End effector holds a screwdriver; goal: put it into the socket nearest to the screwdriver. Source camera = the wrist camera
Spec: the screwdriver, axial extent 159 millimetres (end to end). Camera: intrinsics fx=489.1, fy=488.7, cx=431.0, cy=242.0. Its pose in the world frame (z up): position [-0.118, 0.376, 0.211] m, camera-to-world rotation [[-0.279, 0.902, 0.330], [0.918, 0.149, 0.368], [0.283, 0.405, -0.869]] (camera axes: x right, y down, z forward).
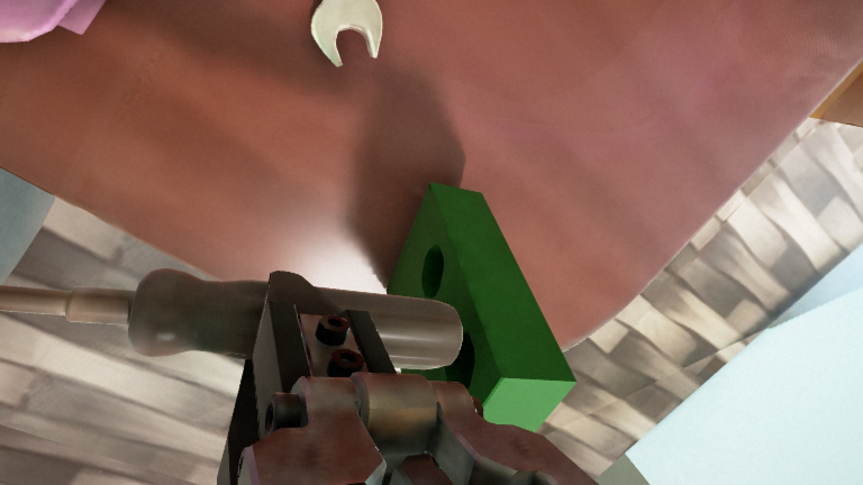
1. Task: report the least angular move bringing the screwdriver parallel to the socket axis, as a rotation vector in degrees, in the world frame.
[5, 0, 3]
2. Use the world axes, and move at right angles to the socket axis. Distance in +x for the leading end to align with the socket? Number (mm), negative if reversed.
12.3
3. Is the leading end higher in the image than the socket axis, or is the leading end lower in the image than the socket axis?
higher
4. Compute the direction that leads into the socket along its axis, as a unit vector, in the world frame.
[0.00, 1.00, 0.00]
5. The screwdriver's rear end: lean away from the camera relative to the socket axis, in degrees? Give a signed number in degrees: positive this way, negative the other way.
-6
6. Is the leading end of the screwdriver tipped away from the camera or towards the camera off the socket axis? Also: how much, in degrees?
6° away
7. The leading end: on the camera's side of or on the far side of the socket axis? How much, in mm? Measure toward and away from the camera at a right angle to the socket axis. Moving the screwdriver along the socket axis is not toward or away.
10.9 mm to the camera's side
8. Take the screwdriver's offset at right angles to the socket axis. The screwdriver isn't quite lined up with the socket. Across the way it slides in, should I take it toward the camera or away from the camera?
away
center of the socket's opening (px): x=458, y=361
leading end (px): x=453, y=336
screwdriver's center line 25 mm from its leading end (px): x=377, y=329
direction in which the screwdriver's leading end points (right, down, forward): [0.87, 0.16, 0.46]
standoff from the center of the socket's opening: 7.9 mm
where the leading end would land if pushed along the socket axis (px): x=475, y=338
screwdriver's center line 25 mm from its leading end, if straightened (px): x=374, y=329
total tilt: 6°
